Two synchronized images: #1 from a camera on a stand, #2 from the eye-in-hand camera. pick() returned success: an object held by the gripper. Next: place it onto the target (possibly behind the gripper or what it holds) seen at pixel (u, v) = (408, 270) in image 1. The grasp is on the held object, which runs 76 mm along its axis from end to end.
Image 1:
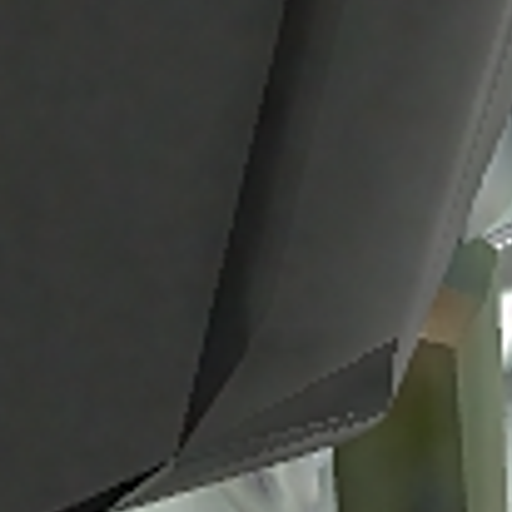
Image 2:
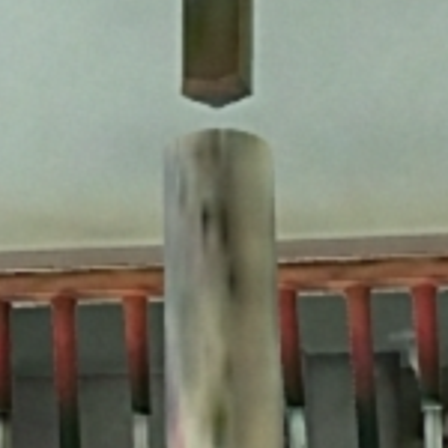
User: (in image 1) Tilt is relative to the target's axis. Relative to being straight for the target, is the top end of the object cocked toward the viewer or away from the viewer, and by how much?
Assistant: Toward the viewer, 6°
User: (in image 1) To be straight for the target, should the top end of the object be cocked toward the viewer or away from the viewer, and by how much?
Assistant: Away from the viewer, 6°
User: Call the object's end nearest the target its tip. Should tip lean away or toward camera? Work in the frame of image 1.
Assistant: toward
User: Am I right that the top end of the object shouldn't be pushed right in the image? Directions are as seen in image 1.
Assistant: No
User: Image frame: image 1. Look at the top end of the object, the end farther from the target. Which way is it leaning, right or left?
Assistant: Left
